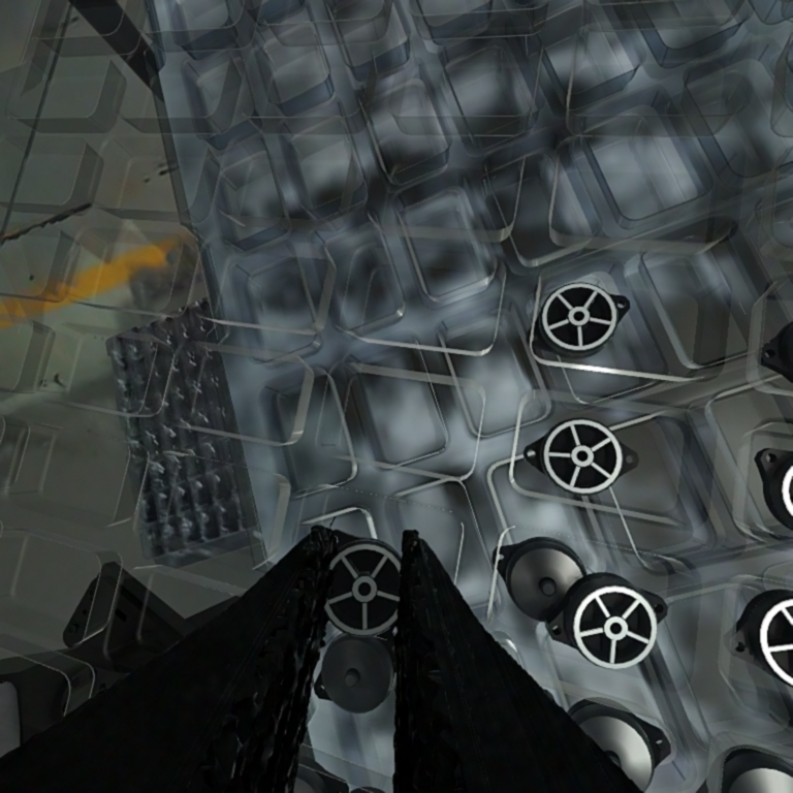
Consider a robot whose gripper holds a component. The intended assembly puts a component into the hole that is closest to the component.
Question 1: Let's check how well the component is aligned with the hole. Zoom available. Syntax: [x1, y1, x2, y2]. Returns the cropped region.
[240, 480, 550, 790]
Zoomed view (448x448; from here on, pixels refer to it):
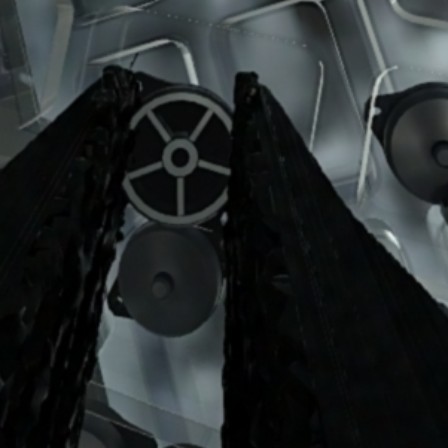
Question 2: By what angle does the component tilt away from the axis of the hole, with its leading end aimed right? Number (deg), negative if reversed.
-16
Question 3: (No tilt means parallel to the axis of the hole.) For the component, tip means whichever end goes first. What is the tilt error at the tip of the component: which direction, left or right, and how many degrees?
Left, 16°
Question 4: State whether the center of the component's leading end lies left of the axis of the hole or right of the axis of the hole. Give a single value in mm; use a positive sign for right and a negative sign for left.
2
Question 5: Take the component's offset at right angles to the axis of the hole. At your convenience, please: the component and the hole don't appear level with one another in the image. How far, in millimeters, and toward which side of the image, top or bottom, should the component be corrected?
Toward the top, 5 mm
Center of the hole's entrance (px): (195,100)
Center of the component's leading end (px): (180,148)
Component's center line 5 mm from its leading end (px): (180,155)
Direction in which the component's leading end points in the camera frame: [-0.05, 0.21, 0.98]
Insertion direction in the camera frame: [0.23, 0.16, 0.96]
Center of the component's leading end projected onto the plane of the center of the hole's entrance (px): (203,130)
